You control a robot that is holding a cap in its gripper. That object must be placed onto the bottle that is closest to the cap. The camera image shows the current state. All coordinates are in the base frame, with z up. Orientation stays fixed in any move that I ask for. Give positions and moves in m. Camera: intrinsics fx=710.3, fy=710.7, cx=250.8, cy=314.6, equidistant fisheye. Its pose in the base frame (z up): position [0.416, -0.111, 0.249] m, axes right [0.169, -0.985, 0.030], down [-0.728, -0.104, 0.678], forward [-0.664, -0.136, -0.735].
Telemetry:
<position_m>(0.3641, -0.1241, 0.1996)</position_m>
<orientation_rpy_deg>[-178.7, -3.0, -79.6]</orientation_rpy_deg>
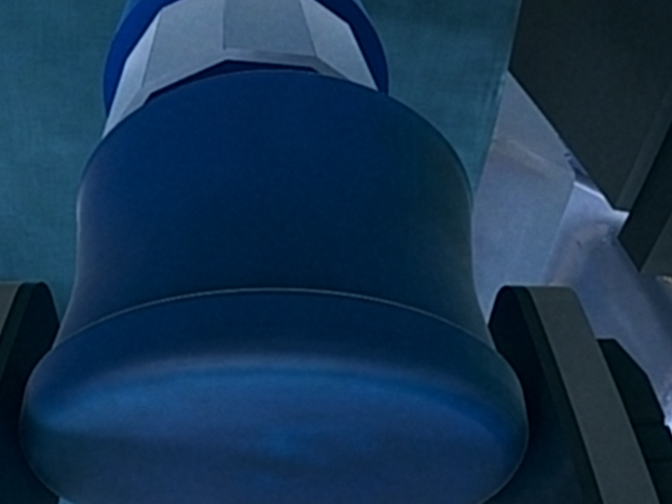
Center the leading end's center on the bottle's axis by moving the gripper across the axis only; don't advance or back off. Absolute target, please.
(0.3640, -0.1217, 0.1996)
